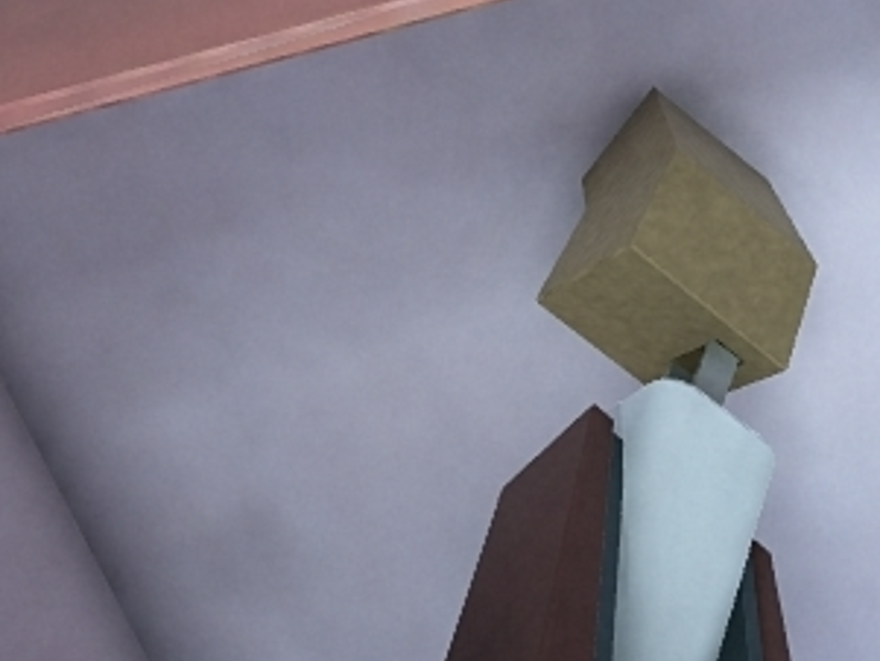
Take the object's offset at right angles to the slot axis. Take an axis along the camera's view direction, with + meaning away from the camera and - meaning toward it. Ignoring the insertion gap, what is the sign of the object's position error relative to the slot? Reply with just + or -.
-
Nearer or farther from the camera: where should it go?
farther
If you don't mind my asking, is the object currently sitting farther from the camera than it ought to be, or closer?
closer
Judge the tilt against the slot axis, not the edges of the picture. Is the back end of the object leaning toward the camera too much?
Yes
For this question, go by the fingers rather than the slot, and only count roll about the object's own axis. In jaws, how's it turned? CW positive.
-7.2°
